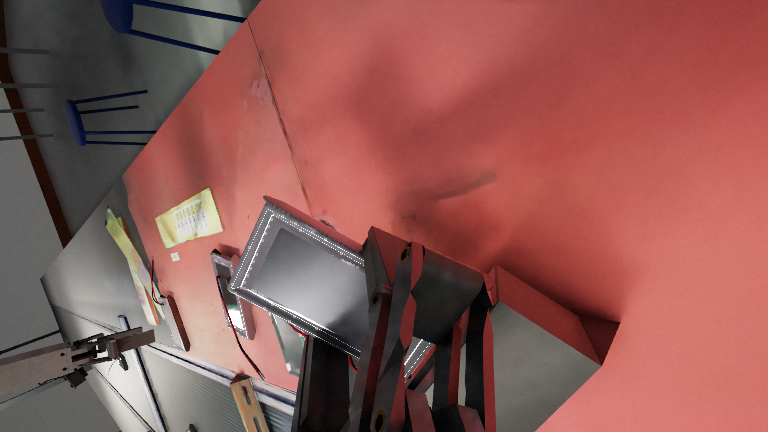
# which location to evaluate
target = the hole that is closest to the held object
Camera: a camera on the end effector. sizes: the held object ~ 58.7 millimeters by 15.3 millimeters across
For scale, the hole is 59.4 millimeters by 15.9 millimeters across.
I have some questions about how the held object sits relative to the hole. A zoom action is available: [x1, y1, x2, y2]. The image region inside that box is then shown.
[140, 62, 510, 432]
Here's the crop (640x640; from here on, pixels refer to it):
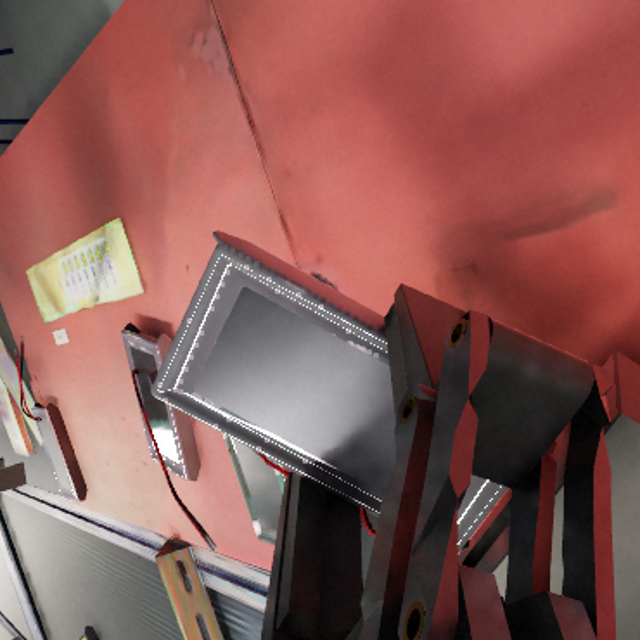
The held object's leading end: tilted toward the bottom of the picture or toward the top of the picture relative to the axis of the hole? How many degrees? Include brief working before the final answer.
Leading end at [512, 488]
50 mm back along its center line: [374, 413]
If it were straight, that would be at [380, 400]
The difference has a component of 14.0 px toward the bottom of the picture
At about 3.22 px/mm, that's 14.0 / 3.22 = 4.3 mm
Its rear end leans asin(4.3 / 50) = 5° that way, so its leading end points toward the top of the picture
Answer: 5° up
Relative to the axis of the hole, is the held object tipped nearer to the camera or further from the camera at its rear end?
Nearer
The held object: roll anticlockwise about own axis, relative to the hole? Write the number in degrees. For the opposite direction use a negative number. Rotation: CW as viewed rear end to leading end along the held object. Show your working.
Across its leading end, its midline runs from [467, 546] to [561, 424]
Matched to the hole, that would run from [467, 545] to [561, 424]
So it's rolled about 1° anticlockwise
Answer: +1
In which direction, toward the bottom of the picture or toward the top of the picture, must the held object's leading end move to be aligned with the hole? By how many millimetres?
9.9 mm down
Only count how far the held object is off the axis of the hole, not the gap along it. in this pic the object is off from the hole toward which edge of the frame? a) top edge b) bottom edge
a
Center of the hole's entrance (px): [502, 520]
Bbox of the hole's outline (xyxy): [451, 450, 553, 593]
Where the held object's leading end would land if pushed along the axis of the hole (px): [518, 492]
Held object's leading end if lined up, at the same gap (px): [496, 516]
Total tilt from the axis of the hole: 9°
